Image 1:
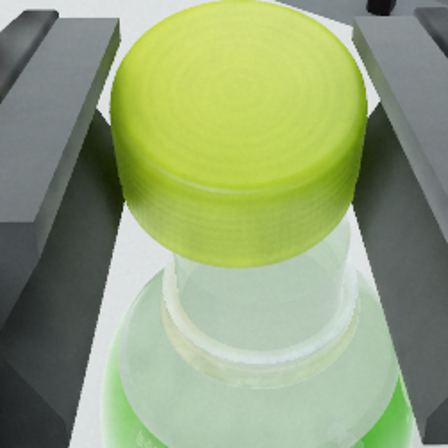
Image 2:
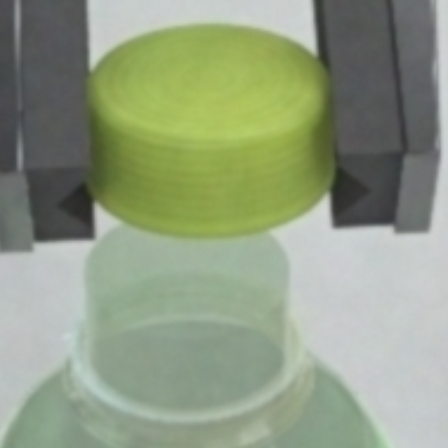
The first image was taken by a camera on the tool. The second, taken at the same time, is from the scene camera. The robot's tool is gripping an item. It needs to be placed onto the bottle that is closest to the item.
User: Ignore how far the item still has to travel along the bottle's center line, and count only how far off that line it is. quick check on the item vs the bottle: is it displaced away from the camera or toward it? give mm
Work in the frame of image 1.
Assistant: toward the camera, 2 mm
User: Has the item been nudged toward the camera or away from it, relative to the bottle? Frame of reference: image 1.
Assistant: Toward it
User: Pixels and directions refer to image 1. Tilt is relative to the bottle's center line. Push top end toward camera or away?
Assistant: away
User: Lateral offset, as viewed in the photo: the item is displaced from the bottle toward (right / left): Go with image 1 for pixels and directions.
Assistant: Left
